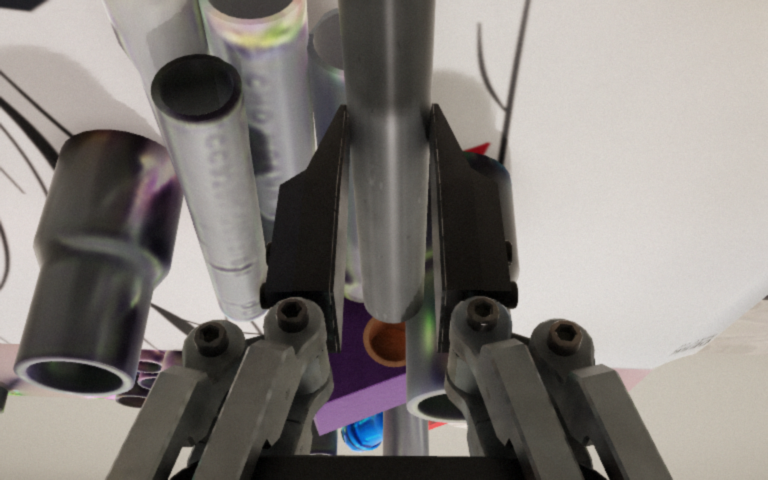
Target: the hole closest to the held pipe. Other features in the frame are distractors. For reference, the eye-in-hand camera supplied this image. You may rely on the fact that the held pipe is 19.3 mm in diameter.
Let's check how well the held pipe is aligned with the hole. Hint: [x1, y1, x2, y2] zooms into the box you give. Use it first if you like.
[170, 120, 530, 480]
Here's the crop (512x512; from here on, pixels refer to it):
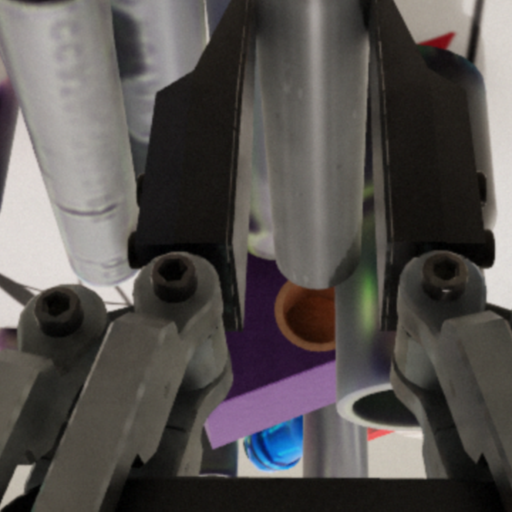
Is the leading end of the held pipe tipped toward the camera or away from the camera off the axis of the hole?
Toward
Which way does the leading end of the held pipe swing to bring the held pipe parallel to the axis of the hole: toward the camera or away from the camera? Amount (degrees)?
5° away
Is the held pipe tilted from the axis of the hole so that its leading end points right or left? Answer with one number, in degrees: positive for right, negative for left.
+4
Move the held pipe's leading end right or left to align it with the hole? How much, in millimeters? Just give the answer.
2 mm right
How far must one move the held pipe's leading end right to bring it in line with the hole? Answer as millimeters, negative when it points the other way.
+2
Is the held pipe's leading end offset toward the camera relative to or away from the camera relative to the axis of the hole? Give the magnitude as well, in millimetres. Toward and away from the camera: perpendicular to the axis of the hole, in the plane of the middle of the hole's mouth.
12 mm toward
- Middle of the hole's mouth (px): [318, 309]
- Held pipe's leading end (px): [317, 253]
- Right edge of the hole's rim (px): [354, 313]
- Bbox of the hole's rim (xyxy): [282, 277, 354, 343]
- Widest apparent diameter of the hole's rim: 72 px
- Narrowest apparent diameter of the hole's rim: 66 px
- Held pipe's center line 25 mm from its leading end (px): [316, 187]
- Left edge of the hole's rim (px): [283, 305]
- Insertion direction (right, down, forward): [-0.03, 0.51, 0.86]
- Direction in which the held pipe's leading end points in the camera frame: [0.02, 0.60, 0.80]
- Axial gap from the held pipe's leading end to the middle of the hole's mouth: 60 mm
